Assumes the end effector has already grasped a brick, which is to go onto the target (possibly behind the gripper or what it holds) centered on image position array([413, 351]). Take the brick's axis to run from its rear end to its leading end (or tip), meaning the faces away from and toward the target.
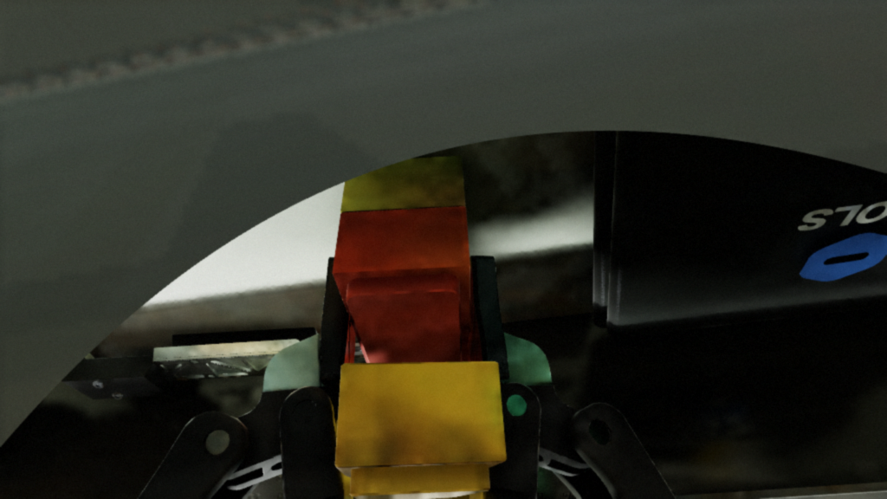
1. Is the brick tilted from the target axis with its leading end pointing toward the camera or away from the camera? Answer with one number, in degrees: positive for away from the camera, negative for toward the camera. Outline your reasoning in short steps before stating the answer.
If it were straight, the brick would be seen about 68° from end-on
It's seen about 79° from end-on
Its rear end leans 79 - 68 = 11° away from the camera, so its leading end points toward the camera
=> -11
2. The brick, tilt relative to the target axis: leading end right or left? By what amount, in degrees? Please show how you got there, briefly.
Leading end at [412, 394]
20 mm back along its center line: [413, 479]
If it were straight, that would be at [412, 477]
The difference has a component of 1.7 px right
At about 4.23 px/mm, that's 1.7 / 4.23 = 0.4 mm
Its rear end leans asin(0.4 / 20) = 1° that way, so its leading end points left
=> 1 degree left
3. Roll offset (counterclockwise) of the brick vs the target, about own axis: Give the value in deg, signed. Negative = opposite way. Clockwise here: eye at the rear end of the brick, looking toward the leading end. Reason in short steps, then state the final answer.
Across its leading end, its midline runs from [350, 395] to [473, 393]
Matched to the target, that would run from [351, 397] to [474, 391]
So it's rolled about 8° clockwise
=> -8
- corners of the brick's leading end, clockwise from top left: [340, 362], [498, 360], [457, 414], [356, 416]
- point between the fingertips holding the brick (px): [412, 270]
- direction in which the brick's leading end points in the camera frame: [-0.04, -0.88, 0.47]
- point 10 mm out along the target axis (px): [412, 386]
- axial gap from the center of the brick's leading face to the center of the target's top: 12.1 mm
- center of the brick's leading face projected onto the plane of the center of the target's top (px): [413, 351]
